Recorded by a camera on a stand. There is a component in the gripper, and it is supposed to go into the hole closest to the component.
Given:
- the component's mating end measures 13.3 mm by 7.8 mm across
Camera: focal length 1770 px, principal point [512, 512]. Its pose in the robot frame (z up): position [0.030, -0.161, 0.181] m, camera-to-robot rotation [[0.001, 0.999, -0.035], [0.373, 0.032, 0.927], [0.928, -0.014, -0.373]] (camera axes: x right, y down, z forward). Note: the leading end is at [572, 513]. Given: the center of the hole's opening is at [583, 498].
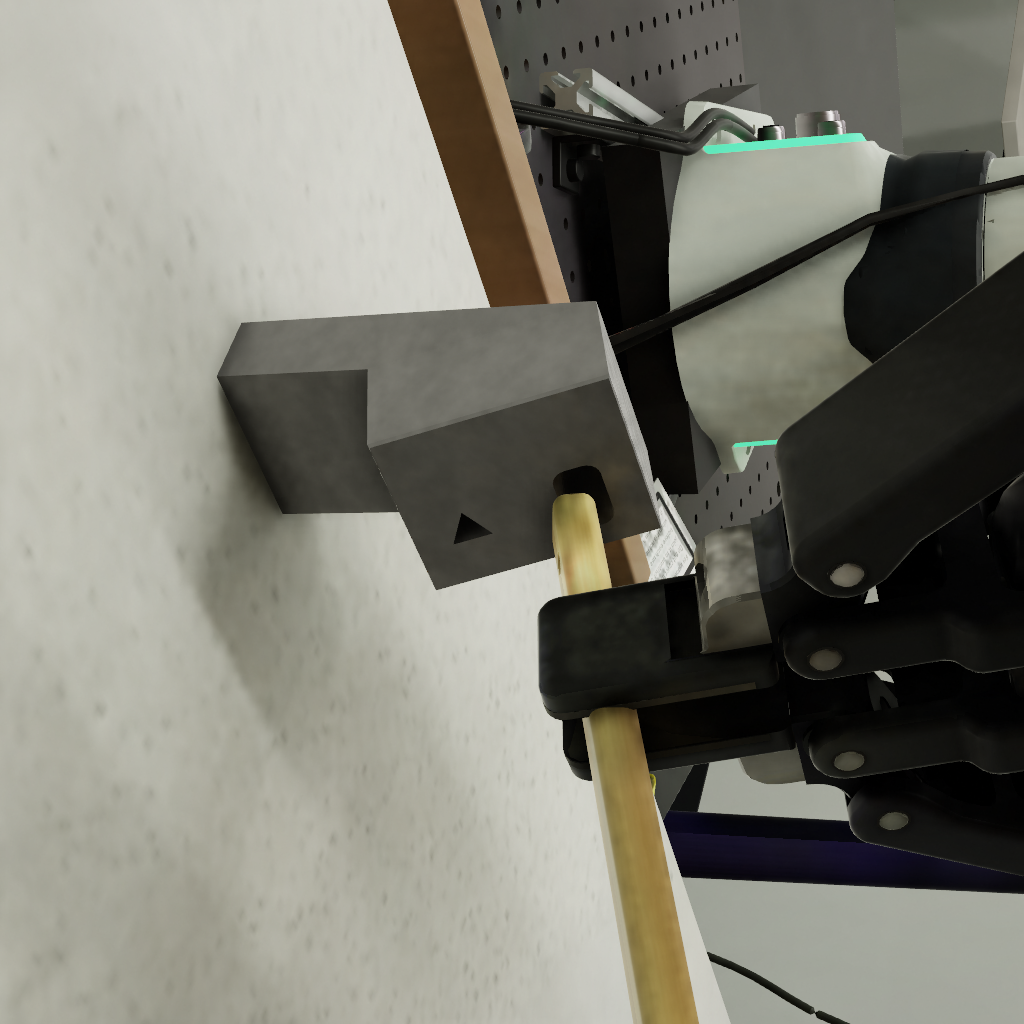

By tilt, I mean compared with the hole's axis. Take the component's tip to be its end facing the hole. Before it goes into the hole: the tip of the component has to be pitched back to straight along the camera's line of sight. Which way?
Away from the lens

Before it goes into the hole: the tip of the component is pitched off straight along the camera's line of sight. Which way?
Toward the lens

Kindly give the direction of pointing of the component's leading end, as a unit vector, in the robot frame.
[-0.69, 0.63, -0.36]

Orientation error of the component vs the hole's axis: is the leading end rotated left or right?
Left

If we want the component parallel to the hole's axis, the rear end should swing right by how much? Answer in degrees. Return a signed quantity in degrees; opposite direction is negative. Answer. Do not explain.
-2

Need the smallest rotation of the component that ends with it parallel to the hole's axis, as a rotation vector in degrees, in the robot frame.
[2, 0, -3]

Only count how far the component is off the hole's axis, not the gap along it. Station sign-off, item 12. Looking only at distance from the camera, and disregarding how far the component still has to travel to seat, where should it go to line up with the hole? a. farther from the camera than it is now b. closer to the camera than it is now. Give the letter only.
b

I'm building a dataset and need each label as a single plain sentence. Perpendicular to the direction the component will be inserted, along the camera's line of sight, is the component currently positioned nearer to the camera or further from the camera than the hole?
It is positioned further from the camera.

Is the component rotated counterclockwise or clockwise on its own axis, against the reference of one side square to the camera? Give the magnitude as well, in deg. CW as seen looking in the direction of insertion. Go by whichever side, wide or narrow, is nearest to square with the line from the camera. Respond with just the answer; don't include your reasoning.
Clockwise, 8°

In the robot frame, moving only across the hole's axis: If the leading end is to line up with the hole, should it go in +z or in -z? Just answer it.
+z

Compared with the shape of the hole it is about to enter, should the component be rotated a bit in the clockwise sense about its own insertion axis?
No

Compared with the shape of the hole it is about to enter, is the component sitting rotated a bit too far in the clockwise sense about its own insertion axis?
Yes

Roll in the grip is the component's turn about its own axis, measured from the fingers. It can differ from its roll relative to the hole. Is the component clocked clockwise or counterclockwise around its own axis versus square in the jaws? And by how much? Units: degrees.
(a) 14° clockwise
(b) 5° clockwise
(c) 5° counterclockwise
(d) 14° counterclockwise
a
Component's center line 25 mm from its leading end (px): [589, 610]
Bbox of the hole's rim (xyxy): [553, 465, 613, 529]
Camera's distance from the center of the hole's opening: 32.4 cm
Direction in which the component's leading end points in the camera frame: [-0.10, -0.67, 0.74]
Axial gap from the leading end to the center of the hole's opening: 1.9 mm
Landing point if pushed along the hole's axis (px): [571, 507]
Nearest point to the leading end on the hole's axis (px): [584, 504]
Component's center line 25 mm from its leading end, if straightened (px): [584, 605]
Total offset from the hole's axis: 3.1 mm
